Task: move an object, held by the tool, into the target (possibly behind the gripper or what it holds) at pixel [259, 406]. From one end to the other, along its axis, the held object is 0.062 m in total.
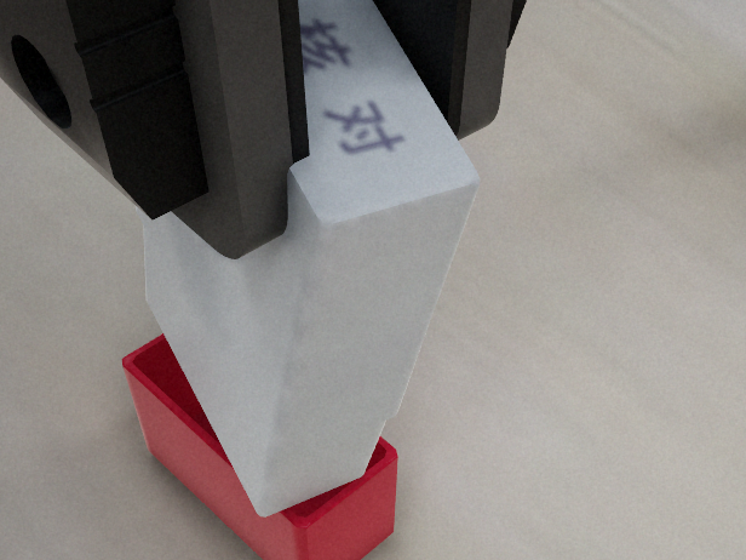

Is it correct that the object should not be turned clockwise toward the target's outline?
Yes

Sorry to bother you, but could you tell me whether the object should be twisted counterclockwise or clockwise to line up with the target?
Counterclockwise

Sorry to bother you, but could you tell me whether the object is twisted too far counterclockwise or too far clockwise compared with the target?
Clockwise

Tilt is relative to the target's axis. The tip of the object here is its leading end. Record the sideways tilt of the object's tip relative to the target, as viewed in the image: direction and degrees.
Left, 7°

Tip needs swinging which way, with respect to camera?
Toward the camera.

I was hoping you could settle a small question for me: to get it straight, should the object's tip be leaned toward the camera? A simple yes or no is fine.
Yes
